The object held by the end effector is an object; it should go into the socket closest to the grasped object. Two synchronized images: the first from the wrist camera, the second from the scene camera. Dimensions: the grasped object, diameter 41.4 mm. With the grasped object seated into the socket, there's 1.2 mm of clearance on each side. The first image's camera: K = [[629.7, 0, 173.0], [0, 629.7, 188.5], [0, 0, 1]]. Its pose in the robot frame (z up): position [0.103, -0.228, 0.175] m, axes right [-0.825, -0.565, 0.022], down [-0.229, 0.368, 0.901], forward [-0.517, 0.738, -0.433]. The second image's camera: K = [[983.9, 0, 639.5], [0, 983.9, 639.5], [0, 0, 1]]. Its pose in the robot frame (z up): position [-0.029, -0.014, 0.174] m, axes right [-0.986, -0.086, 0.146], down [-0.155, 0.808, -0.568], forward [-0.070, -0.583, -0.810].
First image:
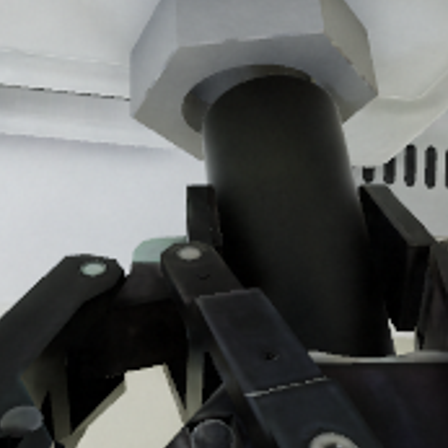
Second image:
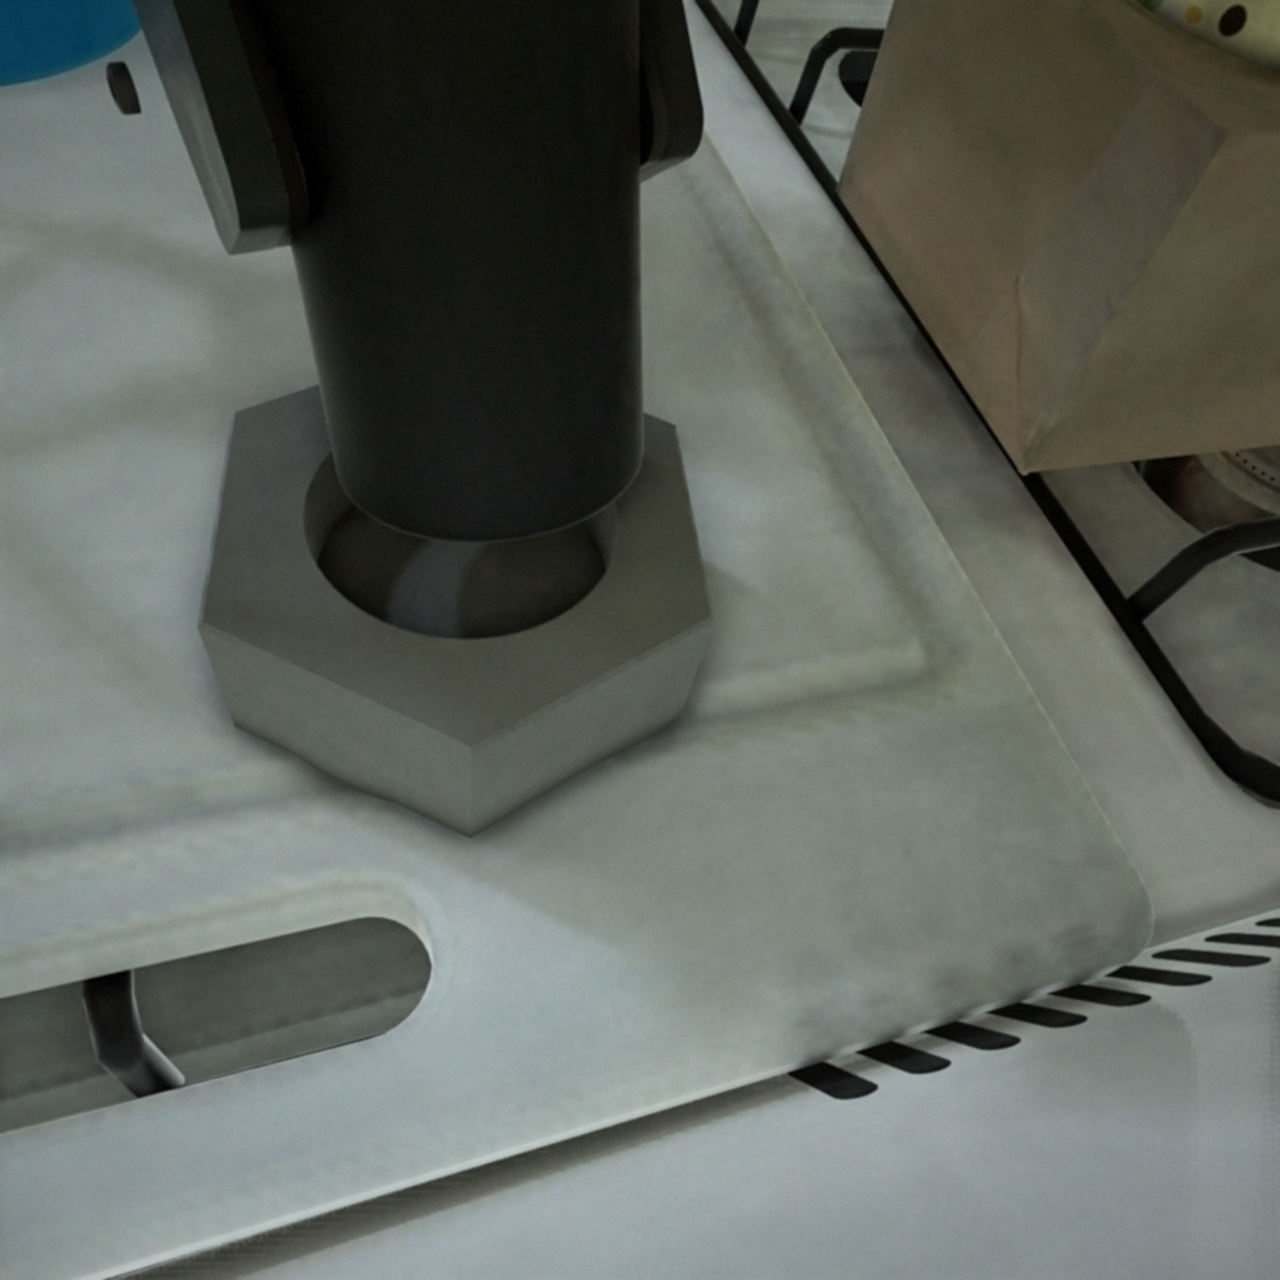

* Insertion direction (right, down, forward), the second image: [-0.15, 0.57, 0.81]
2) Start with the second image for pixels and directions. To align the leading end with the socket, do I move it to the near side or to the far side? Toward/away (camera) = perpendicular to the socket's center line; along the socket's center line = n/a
Near side
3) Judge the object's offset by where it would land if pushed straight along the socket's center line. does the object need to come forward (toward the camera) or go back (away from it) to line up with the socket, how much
forward, 2.8 mm
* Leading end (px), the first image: [269, 125]
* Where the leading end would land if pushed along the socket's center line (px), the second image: [492, 497]
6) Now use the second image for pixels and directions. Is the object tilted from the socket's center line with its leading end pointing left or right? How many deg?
7 degrees right
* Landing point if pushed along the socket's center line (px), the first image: [267, 105]
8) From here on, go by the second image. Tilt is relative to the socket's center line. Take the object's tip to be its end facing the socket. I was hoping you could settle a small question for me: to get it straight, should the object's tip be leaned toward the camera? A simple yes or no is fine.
No
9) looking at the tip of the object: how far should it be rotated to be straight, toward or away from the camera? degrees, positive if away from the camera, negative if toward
+14°
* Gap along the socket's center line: 7.2 mm
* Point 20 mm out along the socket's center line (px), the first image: [257, 164]
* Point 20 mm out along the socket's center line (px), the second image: [465, 402]
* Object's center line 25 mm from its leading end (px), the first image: [279, 187]
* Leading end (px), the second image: [493, 461]
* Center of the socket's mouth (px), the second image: [465, 511]
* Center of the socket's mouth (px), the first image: [252, 107]
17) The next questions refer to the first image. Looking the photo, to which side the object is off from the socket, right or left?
Right
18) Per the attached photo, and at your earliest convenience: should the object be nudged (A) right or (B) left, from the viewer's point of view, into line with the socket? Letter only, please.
B
